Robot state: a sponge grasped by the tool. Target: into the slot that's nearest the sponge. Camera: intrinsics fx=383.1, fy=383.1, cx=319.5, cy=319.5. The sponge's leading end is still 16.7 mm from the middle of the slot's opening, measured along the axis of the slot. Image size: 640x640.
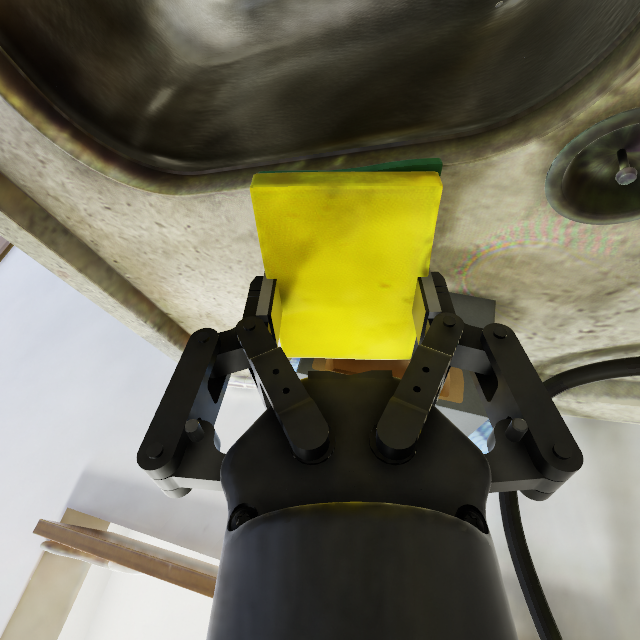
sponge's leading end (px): (345, 349)
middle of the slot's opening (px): (386, 370)
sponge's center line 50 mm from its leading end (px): (345, 287)
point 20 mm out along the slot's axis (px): (389, 356)
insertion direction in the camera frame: [0.06, 0.50, 0.86]
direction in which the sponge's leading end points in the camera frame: [0.05, 0.68, 0.73]
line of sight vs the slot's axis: 23°
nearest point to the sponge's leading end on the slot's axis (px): (389, 359)
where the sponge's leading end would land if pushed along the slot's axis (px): (346, 361)
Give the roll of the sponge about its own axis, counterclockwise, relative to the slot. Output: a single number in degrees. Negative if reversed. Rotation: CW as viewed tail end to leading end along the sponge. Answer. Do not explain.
+13
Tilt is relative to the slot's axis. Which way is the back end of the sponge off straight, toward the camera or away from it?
Away from the camera, by 13°.
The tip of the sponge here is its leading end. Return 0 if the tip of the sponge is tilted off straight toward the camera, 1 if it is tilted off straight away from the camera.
0
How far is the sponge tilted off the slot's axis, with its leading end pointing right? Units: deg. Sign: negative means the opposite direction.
+1
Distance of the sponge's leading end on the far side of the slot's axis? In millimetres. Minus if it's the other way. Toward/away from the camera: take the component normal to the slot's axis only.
+3
